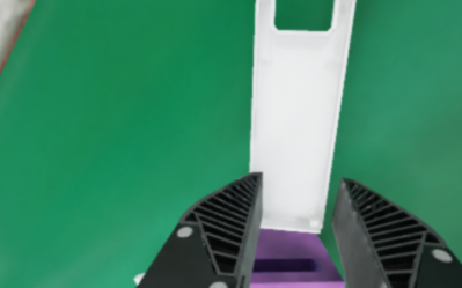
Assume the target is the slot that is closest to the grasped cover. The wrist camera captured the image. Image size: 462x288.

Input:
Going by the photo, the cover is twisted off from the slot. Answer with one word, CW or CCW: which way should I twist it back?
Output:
CCW
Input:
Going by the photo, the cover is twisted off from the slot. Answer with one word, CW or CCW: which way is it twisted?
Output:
CW
